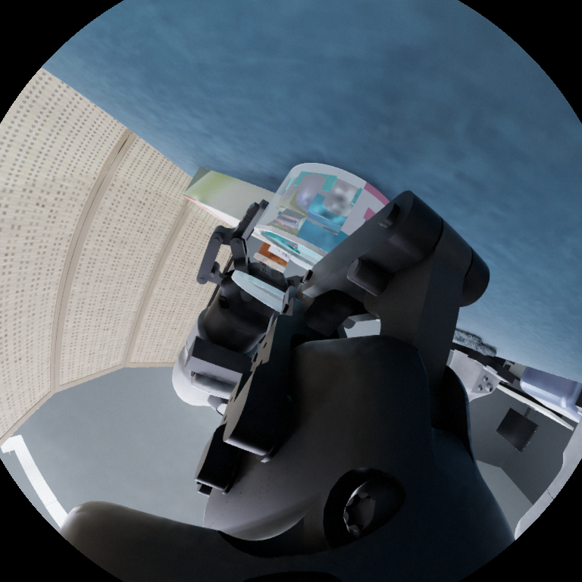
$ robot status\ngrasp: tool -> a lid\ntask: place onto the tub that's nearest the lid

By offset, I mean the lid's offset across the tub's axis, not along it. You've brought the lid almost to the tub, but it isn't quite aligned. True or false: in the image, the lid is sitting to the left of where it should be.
False
